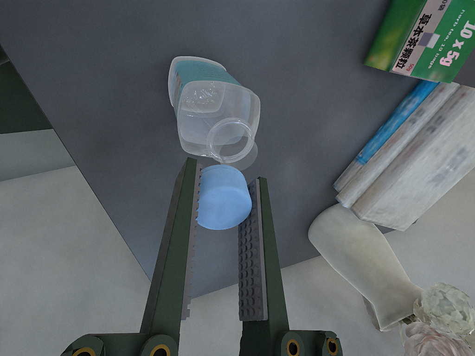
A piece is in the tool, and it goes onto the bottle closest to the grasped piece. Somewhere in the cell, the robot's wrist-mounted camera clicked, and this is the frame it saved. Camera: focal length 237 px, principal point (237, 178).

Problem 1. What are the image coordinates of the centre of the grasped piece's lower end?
(218, 187)
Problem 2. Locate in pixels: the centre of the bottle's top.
(231, 141)
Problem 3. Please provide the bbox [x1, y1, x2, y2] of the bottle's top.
[206, 118, 254, 162]
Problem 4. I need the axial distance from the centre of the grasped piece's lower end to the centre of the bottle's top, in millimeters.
34
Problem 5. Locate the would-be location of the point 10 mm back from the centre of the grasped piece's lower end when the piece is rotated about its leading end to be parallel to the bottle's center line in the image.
(222, 198)
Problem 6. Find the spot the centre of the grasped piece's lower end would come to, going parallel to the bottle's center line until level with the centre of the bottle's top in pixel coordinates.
(206, 156)
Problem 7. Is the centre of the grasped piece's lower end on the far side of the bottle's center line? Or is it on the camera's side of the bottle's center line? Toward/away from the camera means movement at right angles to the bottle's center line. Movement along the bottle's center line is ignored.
far side
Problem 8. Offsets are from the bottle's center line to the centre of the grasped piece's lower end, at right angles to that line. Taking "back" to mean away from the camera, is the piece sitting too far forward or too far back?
too far back
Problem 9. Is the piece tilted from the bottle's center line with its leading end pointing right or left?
right
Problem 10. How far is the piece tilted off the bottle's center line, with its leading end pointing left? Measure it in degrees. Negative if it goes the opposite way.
-7
